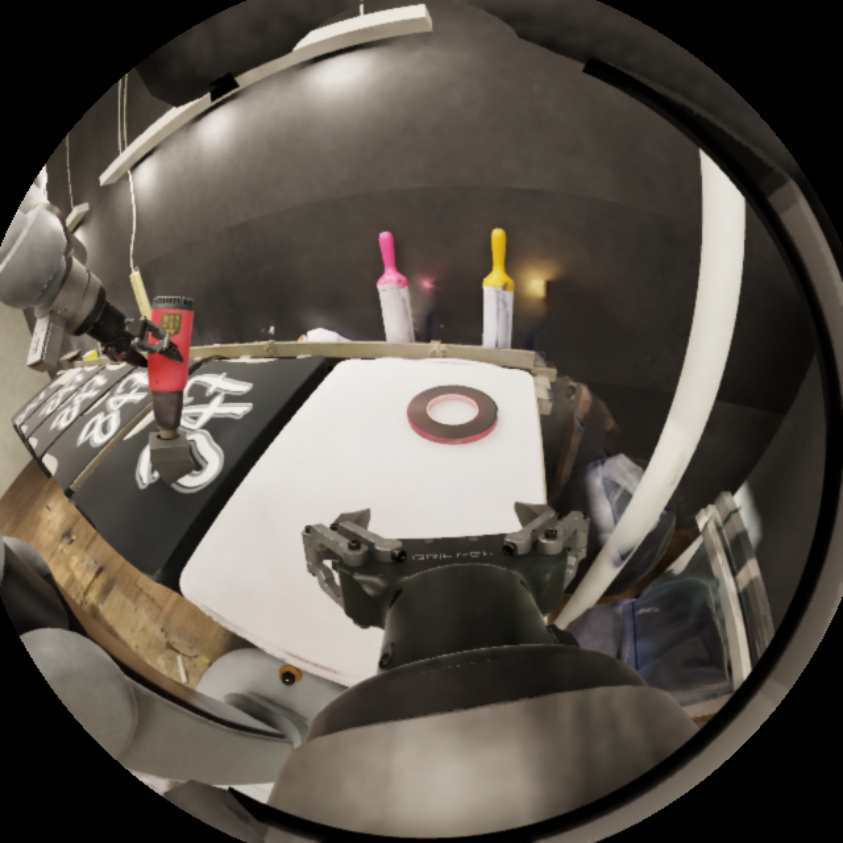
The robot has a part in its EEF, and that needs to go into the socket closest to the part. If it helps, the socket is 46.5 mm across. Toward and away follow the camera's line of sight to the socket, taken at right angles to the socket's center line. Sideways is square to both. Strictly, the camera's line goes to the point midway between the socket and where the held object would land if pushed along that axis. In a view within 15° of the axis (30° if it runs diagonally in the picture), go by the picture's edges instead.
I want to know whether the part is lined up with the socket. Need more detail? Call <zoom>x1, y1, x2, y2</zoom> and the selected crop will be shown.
<zoom>100, 340, 240, 480</zoom>
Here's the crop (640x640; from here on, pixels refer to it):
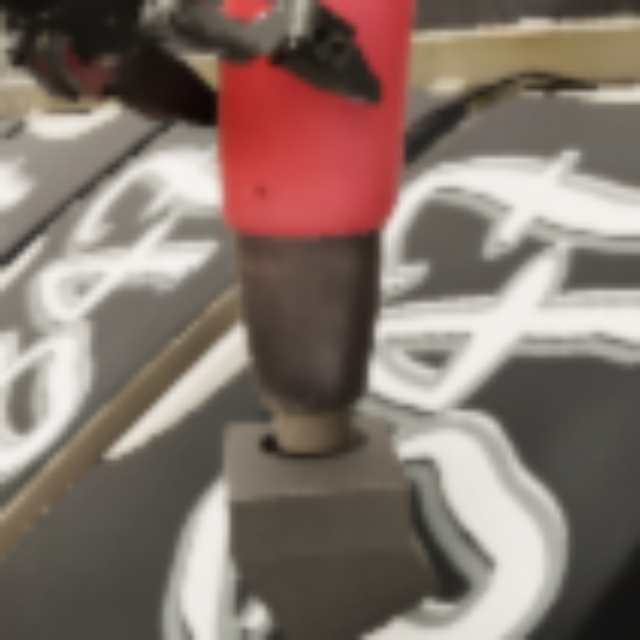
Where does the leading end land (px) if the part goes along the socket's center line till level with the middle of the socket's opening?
[316, 450]
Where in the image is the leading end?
[315, 440]
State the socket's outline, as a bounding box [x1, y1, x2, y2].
[259, 424, 369, 458]
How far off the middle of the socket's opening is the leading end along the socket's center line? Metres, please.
0.0039 m
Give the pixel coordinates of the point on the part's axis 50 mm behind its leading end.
[309, 307]
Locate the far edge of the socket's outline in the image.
[313, 425]
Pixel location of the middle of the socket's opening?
[314, 441]
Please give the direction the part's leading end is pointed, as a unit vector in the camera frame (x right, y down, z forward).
[-0.15, 0.97, 0.20]
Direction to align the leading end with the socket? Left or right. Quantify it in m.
Can't tell exactly from this view: somewhere between 0.0060 m left and 0.0060 m right. A closer look or another angle would help.
